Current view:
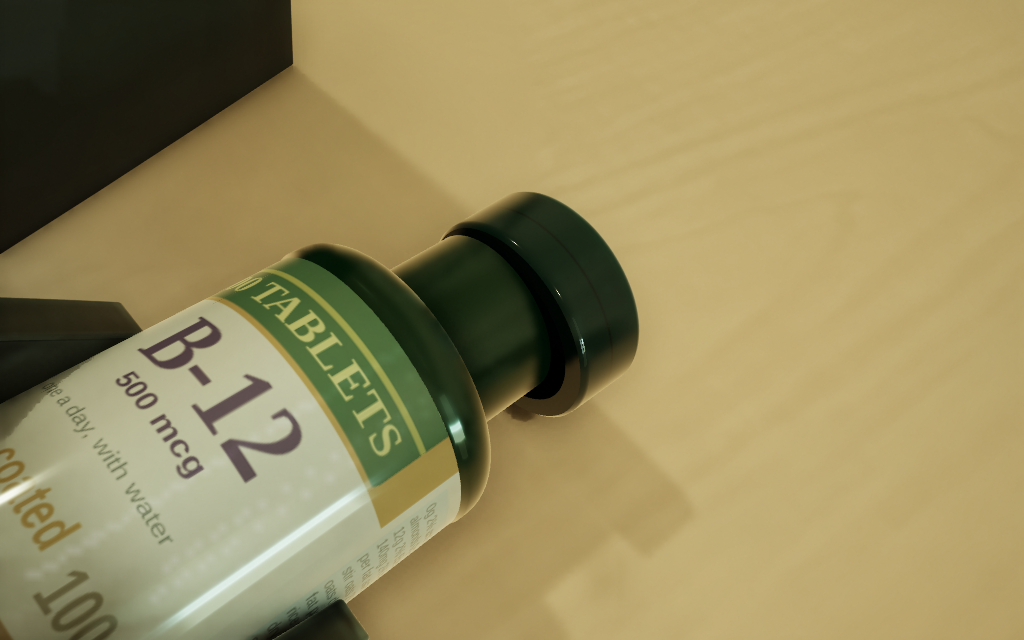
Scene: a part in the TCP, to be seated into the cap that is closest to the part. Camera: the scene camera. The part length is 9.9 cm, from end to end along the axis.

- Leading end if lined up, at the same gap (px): [498, 327]
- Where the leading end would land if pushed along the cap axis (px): [493, 310]
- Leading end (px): [488, 313]
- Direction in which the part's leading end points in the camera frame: [0.72, -0.47, 0.51]
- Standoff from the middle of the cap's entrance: 1.1 mm
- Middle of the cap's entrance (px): [503, 324]
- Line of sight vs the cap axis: 61°
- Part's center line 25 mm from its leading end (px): [377, 384]
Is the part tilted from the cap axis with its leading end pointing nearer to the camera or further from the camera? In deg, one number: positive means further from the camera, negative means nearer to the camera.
1
